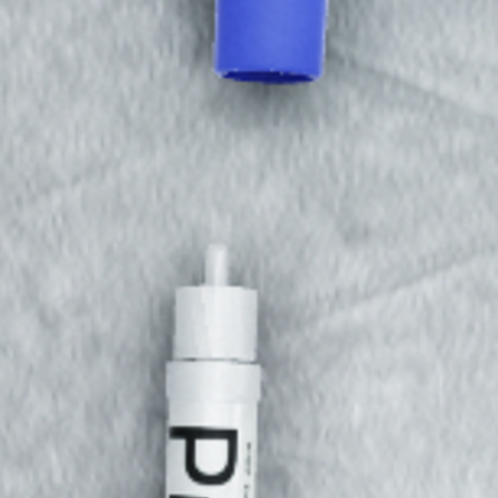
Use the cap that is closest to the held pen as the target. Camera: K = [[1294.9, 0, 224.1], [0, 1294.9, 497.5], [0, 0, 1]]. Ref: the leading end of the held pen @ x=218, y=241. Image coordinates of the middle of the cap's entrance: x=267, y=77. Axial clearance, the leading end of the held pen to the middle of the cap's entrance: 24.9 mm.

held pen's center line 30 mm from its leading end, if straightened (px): x=209, y=429
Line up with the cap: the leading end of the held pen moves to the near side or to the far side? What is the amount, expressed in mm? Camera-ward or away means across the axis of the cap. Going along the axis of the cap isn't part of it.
Hard to tell from this view: probably between 17 mm to the near side and 0 mm. I'd look again from closer, or from another side.
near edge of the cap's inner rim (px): x=268, y=71
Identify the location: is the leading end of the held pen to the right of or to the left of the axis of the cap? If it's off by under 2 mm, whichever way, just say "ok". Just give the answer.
left
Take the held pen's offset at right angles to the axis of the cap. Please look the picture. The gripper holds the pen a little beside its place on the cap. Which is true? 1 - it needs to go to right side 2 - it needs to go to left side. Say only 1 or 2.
1
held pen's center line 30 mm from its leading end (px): x=212, y=431
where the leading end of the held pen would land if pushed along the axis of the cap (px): x=225, y=77
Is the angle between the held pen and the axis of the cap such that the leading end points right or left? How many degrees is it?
left, 0.9°
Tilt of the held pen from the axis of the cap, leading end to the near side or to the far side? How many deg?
far side, 8.6°
